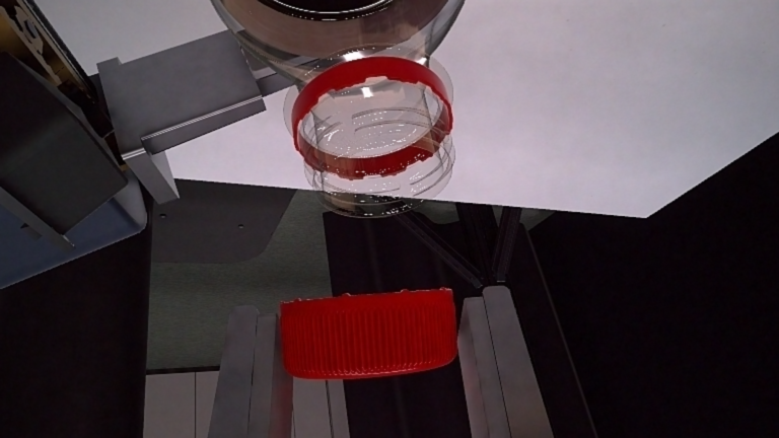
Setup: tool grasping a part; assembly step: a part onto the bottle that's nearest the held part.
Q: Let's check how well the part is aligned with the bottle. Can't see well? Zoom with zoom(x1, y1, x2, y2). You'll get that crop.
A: zoom(140, 0, 530, 390)
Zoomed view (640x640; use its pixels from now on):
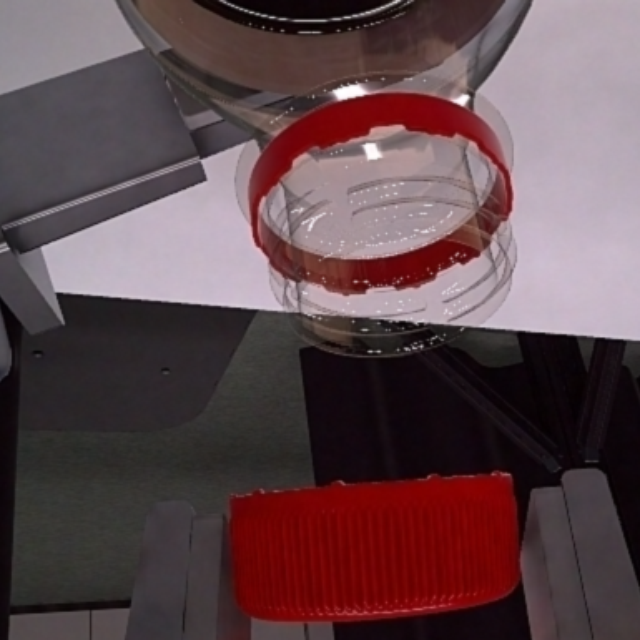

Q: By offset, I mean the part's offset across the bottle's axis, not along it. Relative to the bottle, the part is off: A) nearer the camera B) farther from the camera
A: B

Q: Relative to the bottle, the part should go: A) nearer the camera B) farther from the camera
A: A

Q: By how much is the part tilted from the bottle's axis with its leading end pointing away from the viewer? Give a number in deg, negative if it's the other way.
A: -19

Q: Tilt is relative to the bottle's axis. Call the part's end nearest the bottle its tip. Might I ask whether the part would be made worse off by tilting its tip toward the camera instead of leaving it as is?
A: Yes
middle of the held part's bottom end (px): (371, 482)
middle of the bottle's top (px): (399, 301)
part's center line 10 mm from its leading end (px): (378, 579)
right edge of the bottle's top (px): (514, 281)
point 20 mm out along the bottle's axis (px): (432, 472)
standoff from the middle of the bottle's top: 17 mm
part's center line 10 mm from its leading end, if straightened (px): (385, 575)
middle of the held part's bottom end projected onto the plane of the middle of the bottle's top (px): (349, 344)
